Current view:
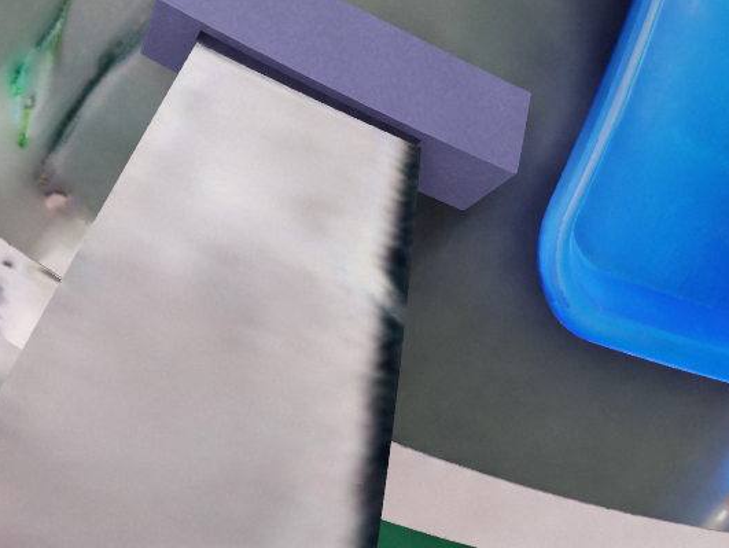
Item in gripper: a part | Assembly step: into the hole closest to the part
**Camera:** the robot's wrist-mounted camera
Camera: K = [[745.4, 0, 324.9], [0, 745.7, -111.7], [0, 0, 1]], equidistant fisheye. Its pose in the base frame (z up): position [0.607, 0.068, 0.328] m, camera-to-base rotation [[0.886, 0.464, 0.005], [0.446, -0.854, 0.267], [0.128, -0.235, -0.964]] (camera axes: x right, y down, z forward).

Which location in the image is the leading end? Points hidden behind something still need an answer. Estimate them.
[307, 102]
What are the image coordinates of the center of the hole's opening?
[308, 91]
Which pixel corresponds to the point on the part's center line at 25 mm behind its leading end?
[291, 153]
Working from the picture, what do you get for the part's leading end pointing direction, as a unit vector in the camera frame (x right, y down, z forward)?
[0.16, -0.35, 0.92]
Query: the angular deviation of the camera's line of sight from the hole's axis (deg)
56.7
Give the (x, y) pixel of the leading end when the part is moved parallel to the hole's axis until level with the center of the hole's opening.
[311, 92]
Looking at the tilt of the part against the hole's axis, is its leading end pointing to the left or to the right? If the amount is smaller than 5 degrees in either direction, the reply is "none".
none
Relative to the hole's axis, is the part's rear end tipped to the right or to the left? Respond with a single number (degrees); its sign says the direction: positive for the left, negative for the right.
-3.6
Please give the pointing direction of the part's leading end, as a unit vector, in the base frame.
[-0.02, 0.61, -0.79]
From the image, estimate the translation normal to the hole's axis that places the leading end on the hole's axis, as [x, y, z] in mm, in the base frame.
[-0.9, 0.0, 0.0]
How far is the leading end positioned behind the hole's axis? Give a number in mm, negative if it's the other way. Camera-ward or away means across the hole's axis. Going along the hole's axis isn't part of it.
0
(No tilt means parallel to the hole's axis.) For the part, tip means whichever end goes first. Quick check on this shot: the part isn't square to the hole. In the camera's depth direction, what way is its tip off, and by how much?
Away from the camera, 19.4°
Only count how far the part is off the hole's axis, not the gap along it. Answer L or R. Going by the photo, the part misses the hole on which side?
R
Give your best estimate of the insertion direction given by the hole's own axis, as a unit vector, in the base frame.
[0.00, 0.84, -0.54]
